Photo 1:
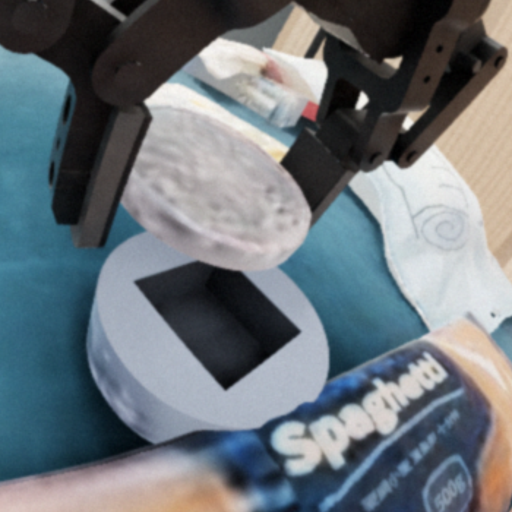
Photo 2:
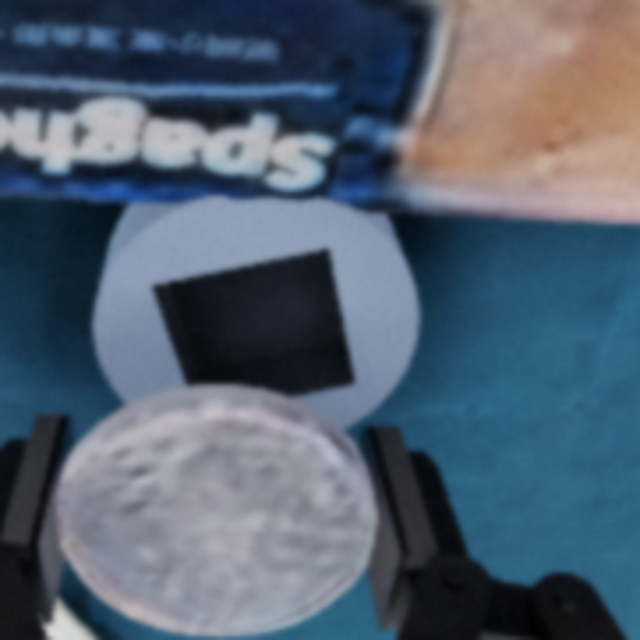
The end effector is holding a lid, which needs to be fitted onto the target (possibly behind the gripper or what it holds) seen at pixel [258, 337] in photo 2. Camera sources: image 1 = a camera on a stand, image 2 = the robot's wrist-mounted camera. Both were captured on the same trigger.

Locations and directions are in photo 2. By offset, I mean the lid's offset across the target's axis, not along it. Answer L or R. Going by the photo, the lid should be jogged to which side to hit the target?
R
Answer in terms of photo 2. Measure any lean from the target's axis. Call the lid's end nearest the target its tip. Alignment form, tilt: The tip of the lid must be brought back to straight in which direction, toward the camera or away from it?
The tip must be brought back 8° toward the camera.
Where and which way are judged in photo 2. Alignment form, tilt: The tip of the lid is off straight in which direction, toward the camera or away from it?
The tip is off straight by 8° away from the camera.
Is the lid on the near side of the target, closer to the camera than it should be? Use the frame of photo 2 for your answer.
No
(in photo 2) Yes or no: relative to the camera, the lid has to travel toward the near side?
Yes
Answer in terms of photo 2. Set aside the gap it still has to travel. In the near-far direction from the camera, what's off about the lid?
It's too far from the camera.
